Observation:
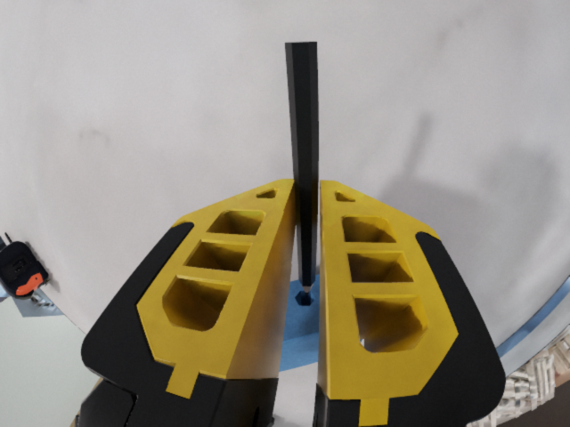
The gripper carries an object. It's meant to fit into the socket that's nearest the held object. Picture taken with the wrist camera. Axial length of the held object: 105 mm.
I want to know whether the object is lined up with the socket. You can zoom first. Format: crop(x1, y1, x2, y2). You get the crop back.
crop(260, 230, 360, 330)
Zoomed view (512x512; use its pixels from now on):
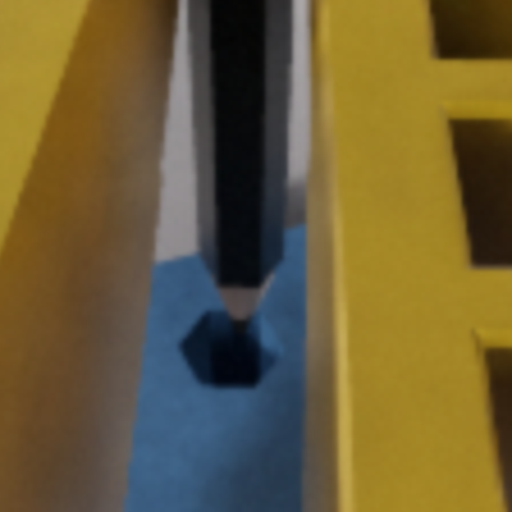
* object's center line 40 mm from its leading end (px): x=240, y=47
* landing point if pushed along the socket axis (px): x=241, y=343
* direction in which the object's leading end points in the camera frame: [0.07, 0.75, 0.66]
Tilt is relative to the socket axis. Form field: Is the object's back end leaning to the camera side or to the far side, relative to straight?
The back end leans 2° to the camera side.
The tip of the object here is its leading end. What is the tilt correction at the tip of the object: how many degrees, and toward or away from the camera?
2° toward the camera
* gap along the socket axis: 2.4 mm
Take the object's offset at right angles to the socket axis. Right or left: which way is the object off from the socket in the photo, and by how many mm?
Right, 1.0 mm
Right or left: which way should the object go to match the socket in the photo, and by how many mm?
Left, 1.0 mm
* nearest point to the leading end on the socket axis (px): x=230, y=334
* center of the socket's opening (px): x=231, y=347
